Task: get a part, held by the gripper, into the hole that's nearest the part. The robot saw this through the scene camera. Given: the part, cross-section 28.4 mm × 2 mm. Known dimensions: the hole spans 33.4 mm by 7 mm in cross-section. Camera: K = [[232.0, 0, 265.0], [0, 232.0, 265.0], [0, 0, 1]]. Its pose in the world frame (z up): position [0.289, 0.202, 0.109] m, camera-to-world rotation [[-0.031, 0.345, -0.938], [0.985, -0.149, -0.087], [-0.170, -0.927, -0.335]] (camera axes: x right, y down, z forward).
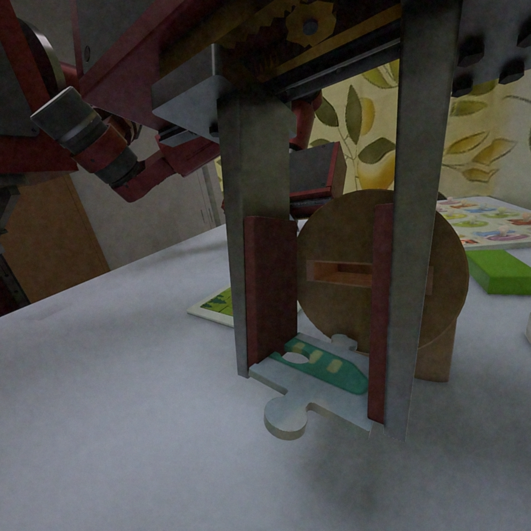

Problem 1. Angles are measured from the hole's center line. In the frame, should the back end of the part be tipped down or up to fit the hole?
down
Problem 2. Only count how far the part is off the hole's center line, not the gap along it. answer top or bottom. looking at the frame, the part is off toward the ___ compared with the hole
bottom
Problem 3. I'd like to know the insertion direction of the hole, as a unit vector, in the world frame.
[-0.78, 0.57, -0.26]
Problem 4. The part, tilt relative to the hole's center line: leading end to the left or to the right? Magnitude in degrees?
left, 5°
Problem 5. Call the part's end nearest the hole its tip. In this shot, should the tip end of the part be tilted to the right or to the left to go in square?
It should be tilted to the right.
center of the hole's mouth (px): (359,274)
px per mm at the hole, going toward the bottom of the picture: 3.0
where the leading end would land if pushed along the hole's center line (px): (347,337)
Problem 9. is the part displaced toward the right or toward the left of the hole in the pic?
toward the left
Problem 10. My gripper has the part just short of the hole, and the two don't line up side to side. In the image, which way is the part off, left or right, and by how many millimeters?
Left, 2.7 mm
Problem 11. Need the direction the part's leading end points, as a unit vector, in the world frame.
[-0.82, 0.49, -0.29]
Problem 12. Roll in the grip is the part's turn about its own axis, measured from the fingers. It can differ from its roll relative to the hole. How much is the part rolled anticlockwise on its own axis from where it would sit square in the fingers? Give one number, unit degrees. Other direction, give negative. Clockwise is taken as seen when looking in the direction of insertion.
-7
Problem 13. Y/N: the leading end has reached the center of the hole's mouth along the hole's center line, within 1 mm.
yes
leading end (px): (347,338)
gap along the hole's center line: 0.4 mm
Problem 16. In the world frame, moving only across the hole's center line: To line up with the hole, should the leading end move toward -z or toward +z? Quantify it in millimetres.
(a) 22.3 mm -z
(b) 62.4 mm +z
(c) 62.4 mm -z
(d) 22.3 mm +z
d
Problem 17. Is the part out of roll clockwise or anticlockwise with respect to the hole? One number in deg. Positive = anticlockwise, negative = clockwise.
-7
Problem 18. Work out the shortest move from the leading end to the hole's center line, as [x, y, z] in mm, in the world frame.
[-3.1, 5.9, 22.3]
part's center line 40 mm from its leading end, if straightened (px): (282,402)
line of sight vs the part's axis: 26°
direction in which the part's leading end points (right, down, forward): [0.56, -0.08, 0.82]
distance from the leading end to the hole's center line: 23.3 mm
